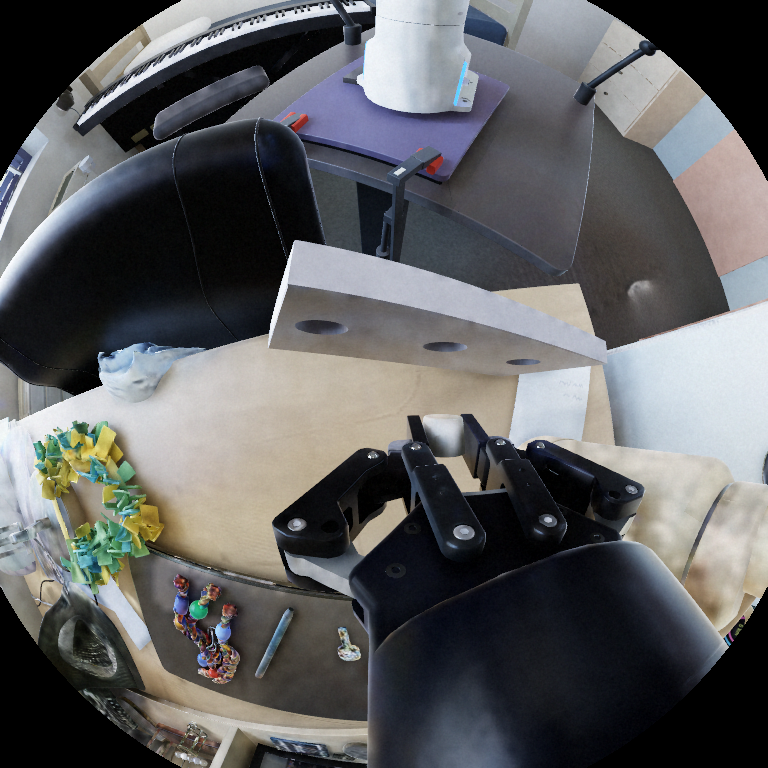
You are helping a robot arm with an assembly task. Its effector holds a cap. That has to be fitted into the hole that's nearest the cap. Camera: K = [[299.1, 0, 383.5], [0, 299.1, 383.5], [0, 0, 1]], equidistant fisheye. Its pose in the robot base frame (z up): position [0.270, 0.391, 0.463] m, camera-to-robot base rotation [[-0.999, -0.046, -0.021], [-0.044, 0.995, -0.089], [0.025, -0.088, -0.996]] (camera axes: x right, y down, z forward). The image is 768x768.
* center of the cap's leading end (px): (443,416)
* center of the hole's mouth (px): (445,347)
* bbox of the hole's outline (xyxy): [422, 341, 467, 351]
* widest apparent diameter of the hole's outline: 45 px
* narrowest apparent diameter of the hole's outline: 10 px
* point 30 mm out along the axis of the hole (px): (443,400)
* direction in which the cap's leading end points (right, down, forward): [0.01, -1.00, -0.01]
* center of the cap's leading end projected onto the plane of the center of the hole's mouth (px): (444,347)
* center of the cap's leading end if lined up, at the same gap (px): (443,416)
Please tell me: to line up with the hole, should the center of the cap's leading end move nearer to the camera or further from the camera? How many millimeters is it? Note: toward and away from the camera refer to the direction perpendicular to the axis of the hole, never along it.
Unclear from this view: probably between 5.0 mm nearer and 6.0 mm further. A closer look or another angle would help.
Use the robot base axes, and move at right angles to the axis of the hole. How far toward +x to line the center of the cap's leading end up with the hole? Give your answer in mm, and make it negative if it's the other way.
-0.1
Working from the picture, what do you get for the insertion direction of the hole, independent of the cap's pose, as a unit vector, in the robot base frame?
[0.00, -1.00, 0.00]
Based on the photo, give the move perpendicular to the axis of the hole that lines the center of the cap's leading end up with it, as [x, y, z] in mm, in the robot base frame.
[-0.1, 0.0, -0.1]
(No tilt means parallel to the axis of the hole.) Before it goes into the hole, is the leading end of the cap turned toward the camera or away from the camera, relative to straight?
toward
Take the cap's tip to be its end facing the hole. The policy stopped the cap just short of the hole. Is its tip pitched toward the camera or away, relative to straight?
Its tip is pitched toward the camera.
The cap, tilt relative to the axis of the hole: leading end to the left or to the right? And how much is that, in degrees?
1 degree left
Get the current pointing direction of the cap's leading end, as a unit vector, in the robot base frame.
[0.04, -0.99, 0.10]
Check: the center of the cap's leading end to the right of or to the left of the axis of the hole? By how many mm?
0.1 mm left
